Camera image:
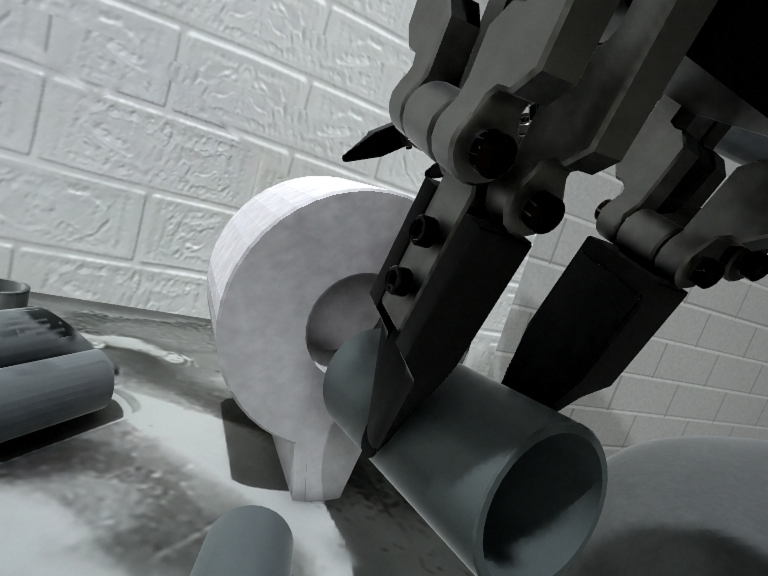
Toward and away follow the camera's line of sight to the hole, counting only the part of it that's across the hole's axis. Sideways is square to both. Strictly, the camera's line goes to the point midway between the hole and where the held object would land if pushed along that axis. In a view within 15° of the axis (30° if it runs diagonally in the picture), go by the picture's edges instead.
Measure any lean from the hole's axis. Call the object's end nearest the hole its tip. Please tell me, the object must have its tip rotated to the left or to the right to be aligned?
To the right.

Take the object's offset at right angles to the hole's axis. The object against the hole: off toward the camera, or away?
away

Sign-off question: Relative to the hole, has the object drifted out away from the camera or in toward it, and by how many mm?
Out away from the camera, 12.1 mm

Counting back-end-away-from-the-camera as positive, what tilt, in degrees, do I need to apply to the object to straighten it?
2.1 degrees

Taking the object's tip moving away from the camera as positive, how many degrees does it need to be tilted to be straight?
-2.1°
